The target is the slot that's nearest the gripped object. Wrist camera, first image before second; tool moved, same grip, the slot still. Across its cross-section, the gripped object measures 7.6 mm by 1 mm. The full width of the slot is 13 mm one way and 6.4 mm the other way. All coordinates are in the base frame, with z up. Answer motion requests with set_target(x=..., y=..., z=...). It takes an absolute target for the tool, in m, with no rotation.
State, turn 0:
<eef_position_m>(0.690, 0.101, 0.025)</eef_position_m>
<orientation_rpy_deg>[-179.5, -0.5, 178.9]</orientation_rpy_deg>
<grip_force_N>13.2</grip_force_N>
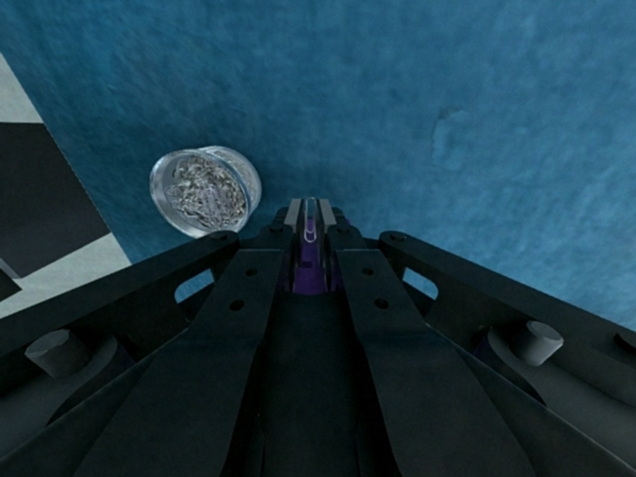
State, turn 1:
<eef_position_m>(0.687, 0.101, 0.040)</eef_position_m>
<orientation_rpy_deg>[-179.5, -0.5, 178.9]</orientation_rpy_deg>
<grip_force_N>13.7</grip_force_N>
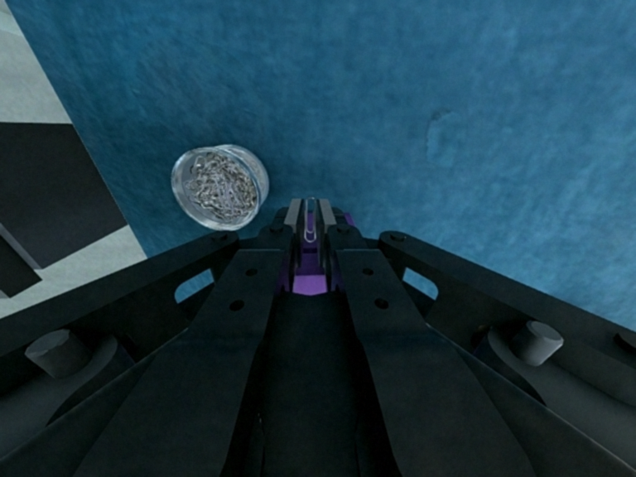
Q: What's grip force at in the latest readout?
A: 13.7 N
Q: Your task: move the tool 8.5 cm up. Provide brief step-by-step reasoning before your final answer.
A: Now at (0.687, 0.101, 0.040)
Move by (0.000, 0.000, 0.085)
x: 0.687 + 0.000 = 0.687
y: 0.101 + 0.000 = 0.101
z: 0.040 + 0.085 = 0.125
=> set_target(x=0.687, y=0.101, z=0.125)
